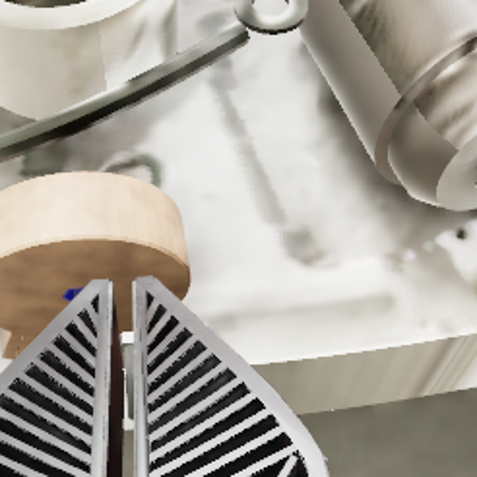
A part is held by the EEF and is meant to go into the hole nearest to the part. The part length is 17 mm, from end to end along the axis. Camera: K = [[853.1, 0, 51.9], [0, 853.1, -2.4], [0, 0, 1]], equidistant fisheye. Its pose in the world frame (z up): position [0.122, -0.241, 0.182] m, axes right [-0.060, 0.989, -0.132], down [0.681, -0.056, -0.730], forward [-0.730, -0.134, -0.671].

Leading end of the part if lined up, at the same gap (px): (83, 349)
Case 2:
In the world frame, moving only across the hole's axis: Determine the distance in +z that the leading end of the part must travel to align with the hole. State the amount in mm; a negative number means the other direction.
-2.6
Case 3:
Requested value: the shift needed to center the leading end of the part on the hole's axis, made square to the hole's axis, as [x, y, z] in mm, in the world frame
[0.9, -8.8, -2.6]
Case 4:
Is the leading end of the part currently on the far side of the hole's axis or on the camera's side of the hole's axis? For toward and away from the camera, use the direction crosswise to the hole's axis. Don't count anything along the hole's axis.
Camera's side
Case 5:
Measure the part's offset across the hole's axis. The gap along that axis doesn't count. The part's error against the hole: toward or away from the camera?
Toward
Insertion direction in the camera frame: [-0.04, -0.67, 0.74]
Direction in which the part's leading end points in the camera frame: [-0.01, -0.52, 0.85]
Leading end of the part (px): (129, 338)
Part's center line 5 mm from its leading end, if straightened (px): (132, 363)
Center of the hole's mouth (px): (80, 295)
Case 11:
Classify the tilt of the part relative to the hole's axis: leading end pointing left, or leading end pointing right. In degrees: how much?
Right, 0.7°
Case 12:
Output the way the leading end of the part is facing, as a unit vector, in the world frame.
[-0.98, -0.09, -0.19]
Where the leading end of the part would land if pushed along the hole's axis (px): (124, 284)
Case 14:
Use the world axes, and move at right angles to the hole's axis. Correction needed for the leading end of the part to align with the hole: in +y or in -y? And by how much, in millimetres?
-y, 8.8 mm
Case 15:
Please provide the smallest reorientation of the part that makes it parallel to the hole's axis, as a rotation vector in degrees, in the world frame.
[-1, 11, 0]
